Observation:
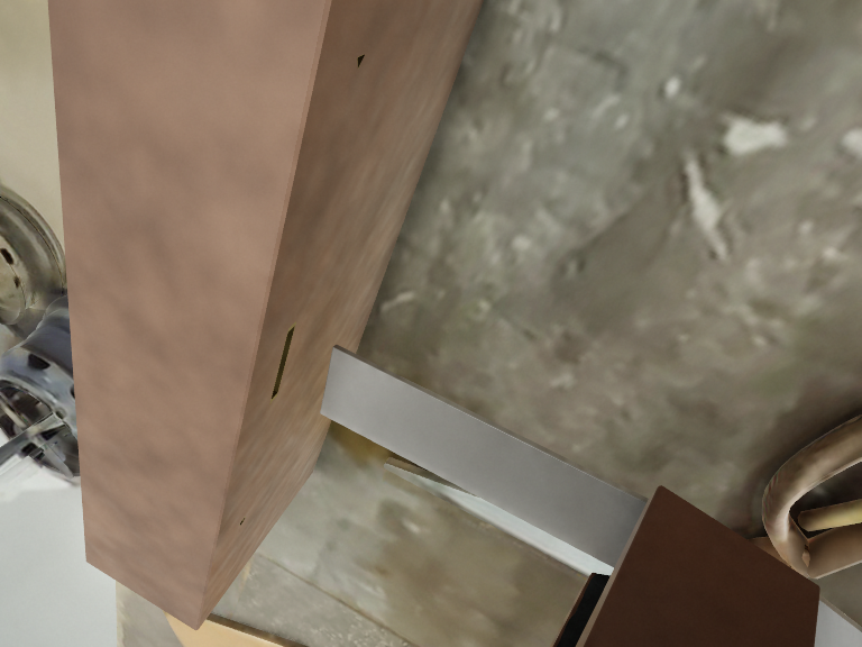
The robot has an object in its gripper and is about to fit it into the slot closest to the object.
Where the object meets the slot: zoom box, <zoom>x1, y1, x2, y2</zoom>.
<zoom>230, 127, 750, 647</zoom>
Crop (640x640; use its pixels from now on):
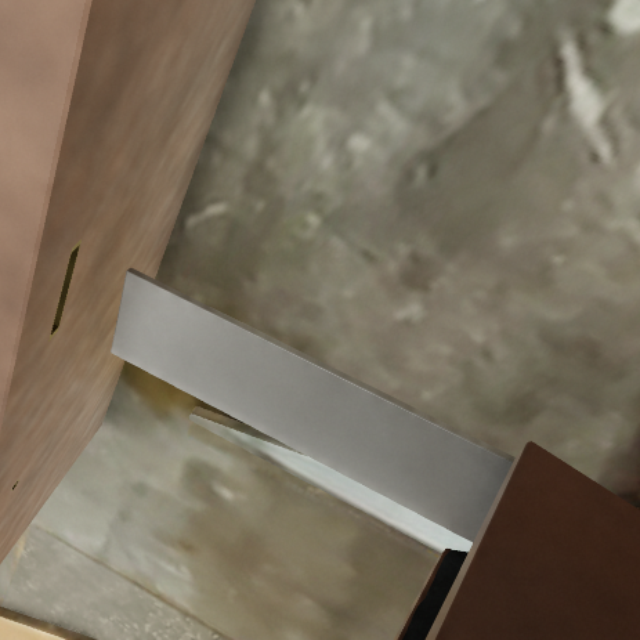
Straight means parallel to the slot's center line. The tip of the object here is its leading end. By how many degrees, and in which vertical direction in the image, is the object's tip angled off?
2° down
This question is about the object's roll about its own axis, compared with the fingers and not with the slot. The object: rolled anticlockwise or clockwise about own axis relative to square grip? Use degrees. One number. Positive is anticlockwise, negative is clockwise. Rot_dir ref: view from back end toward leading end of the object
-5
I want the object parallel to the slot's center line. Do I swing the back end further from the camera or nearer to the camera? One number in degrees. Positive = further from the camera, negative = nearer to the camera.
+7
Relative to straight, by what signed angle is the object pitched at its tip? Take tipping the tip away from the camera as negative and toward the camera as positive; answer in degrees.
-7°
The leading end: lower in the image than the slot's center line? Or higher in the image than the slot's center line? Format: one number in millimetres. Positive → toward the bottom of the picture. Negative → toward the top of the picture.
-1.8
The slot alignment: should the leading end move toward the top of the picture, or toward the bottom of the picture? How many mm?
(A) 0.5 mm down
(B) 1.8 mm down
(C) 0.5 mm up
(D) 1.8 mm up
B
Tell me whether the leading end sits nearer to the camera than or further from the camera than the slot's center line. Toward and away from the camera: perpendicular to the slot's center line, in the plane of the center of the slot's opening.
Further
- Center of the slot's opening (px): (64, 292)
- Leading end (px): (118, 310)
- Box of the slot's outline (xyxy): [50, 244, 80, 336]
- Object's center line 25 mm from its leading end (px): (249, 379)
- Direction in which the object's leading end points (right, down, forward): [-0.88, -0.43, 0.20]
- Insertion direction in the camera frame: [-0.87, -0.48, 0.09]
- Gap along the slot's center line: 8.1 mm
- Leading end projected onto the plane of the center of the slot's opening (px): (77, 286)
